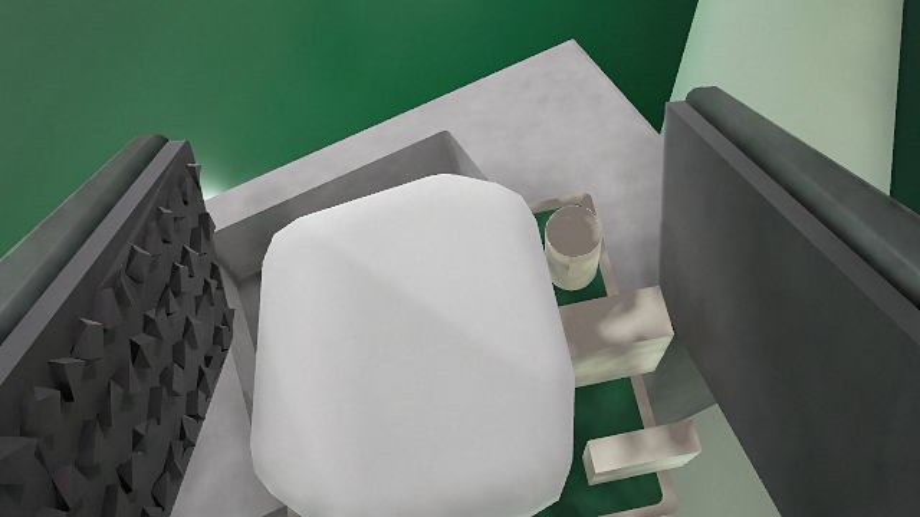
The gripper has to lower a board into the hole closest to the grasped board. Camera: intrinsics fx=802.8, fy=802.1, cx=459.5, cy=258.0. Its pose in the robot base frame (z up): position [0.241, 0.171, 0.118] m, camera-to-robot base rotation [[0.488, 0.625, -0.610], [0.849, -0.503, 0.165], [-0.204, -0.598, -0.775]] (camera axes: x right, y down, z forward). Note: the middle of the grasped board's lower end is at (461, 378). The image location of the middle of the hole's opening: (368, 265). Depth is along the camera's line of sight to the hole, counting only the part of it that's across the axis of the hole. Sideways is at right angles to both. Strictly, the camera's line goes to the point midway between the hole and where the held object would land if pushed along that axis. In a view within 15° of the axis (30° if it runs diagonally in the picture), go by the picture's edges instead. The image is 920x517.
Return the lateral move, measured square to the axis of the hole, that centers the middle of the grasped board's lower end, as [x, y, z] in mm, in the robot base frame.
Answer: [-28.9, -1.0, 0.0]

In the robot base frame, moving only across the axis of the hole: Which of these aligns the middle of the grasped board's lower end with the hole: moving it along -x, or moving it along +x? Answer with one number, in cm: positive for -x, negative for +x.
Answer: +2.89

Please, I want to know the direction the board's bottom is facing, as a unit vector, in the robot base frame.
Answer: [-0.29, 0.06, -0.95]

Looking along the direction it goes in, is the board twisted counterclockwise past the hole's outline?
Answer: No.

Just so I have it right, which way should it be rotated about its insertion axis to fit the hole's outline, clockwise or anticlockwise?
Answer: Anticlockwise

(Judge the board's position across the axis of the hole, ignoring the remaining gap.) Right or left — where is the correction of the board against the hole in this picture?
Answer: Left

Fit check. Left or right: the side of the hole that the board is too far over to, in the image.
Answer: Right

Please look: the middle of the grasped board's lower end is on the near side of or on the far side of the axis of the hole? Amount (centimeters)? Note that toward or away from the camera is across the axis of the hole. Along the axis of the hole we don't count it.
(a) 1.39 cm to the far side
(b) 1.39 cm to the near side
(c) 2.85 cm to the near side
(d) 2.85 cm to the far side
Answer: c

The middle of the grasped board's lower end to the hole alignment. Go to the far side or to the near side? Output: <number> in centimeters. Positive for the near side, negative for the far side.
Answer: -2.85

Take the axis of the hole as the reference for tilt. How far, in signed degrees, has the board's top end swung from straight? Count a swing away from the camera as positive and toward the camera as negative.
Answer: -17°

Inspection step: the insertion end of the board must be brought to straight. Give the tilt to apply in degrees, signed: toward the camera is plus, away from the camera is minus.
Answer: 17°

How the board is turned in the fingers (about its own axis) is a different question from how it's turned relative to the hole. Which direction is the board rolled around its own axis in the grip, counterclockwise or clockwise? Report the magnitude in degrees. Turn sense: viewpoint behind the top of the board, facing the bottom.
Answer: Counterclockwise, 6°

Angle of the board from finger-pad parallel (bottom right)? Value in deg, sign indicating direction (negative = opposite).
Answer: +5
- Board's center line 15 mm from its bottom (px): (446, 345)
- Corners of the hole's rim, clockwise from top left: (202, 237), (456, 124), (567, 299), (255, 446)
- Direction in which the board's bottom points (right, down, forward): [0.10, 0.36, 0.93]
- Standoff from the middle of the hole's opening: 0.79 cm
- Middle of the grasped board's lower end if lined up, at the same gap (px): (351, 231)
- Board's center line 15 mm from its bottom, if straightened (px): (431, 307)
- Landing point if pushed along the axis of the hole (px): (474, 409)
